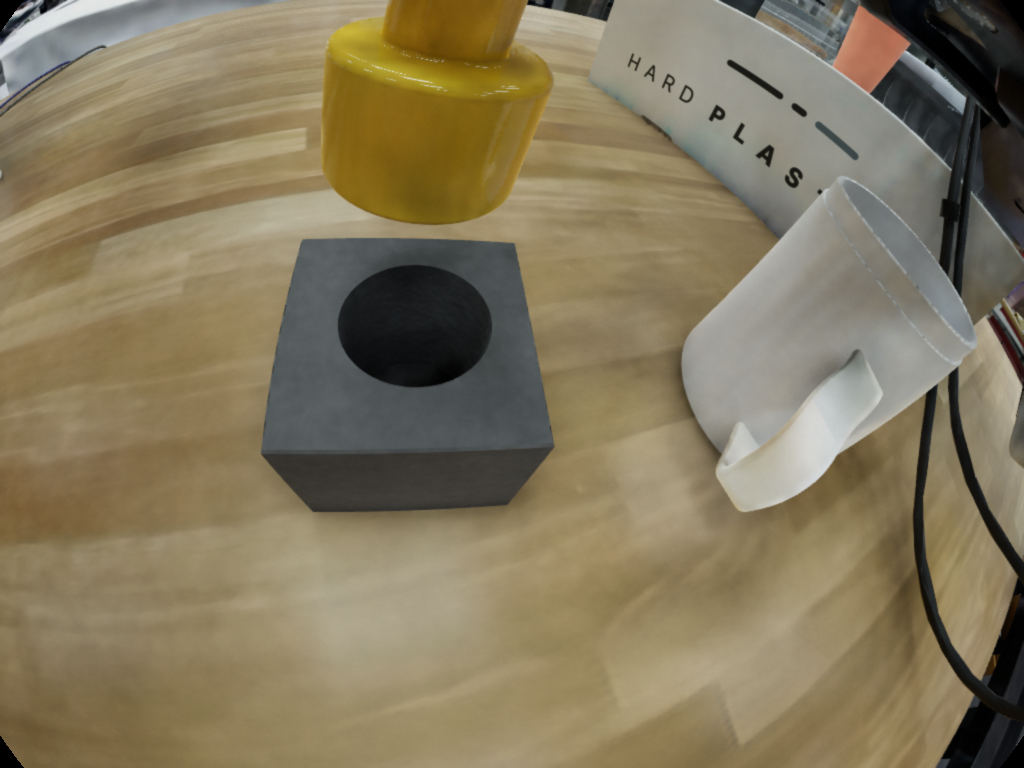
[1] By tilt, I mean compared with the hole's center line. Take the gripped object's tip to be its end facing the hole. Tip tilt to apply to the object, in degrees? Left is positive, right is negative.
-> -5°
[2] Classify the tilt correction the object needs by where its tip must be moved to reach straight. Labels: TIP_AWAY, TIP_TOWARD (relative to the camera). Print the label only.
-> TIP_TOWARD
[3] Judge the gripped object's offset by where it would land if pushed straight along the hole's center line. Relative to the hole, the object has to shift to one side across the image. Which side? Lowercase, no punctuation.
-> right
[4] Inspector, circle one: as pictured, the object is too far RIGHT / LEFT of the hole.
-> Left
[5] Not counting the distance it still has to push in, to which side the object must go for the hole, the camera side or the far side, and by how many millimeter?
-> To the camera side, 5.5 mm.
